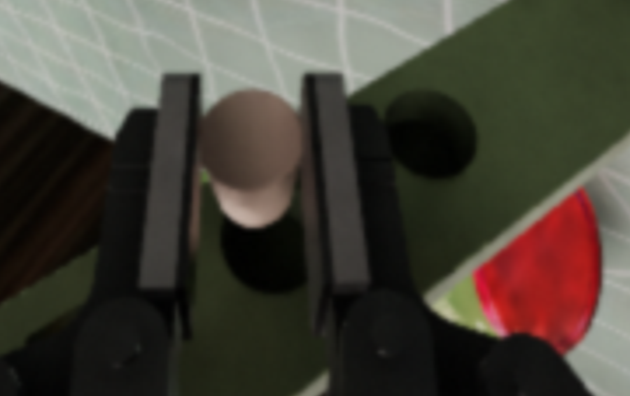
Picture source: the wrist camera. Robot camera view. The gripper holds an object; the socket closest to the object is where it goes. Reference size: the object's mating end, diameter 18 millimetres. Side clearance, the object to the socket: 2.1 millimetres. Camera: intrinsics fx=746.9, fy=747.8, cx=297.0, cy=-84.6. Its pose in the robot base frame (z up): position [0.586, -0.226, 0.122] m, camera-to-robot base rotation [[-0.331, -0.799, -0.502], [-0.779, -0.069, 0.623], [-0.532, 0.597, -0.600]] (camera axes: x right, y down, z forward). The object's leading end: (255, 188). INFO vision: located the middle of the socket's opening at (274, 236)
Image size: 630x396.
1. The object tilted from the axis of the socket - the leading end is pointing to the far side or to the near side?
far side

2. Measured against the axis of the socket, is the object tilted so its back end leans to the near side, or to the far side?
near side

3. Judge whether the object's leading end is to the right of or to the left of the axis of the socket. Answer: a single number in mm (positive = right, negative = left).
-5.1

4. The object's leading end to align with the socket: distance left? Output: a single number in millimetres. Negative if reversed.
-5.1

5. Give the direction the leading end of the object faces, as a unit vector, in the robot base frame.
[-0.89, 0.45, -0.08]

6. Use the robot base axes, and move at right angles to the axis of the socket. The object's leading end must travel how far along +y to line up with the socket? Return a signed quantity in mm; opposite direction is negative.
-6.8

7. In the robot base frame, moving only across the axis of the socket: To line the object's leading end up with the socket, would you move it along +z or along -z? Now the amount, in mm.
4.0 mm +z

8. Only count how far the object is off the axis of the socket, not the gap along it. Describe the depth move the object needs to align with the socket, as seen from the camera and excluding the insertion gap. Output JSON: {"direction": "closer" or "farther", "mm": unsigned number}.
{"direction": "closer", "mm": 7.1}

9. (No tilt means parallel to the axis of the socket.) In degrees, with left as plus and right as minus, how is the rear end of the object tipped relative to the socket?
+4°

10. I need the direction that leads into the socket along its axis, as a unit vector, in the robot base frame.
[-0.88, 0.48, 0.00]
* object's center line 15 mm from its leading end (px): (252, 161)
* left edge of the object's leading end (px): (217, 184)
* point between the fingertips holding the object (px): (252, 134)
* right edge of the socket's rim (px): (327, 243)
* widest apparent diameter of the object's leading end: 78 px
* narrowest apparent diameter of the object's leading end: 75 px
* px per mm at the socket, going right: 4.8
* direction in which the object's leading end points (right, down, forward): [-0.01, 0.63, 0.77]
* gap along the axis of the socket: 5.7 mm
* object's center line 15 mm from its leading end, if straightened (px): (258, 157)
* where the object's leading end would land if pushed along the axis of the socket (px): (254, 199)
